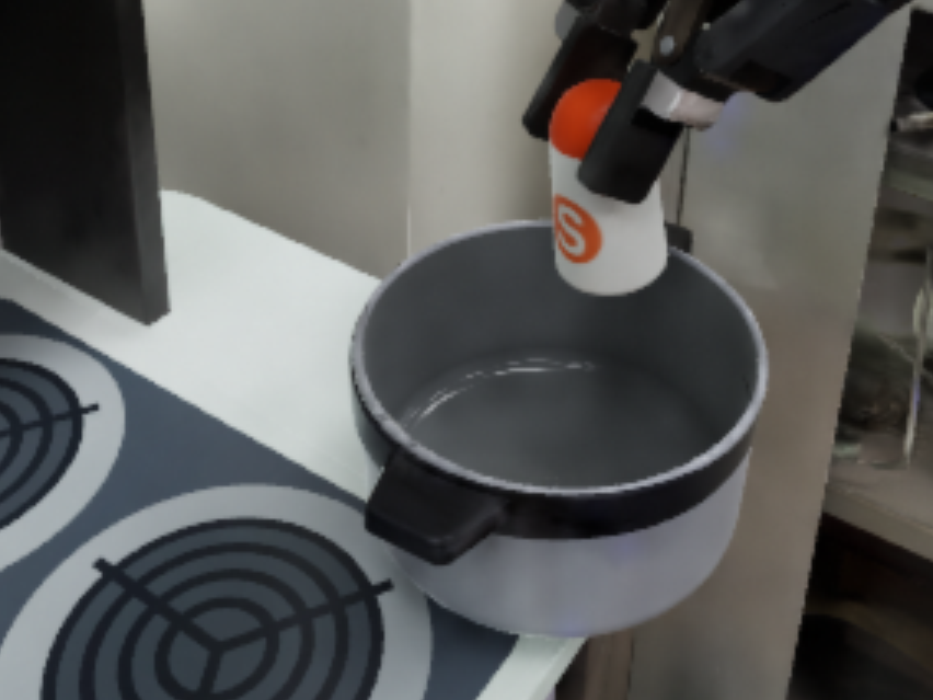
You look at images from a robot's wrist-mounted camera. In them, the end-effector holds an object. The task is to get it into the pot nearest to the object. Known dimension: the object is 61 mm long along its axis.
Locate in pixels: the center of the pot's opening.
[560, 335]
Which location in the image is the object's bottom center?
[611, 262]
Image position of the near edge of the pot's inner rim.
[547, 487]
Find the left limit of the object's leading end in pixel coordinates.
[557, 263]
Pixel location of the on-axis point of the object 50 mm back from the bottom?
[599, 121]
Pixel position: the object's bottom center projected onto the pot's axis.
[563, 271]
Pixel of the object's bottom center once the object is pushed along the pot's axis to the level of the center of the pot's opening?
[607, 326]
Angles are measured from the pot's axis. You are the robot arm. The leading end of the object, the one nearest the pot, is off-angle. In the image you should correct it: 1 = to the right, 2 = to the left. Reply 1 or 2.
2
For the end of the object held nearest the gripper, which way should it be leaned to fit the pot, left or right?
right
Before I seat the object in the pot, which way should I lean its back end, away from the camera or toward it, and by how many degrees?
Away from the camera, by 3.7 degrees.
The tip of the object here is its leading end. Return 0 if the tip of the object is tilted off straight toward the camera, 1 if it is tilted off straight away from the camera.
1
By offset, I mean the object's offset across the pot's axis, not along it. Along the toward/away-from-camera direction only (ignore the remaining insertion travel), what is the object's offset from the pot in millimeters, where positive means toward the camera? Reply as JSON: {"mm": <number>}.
{"mm": -6.1}
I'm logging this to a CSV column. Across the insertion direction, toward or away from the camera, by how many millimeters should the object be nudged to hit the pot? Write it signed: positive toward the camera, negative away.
6.1
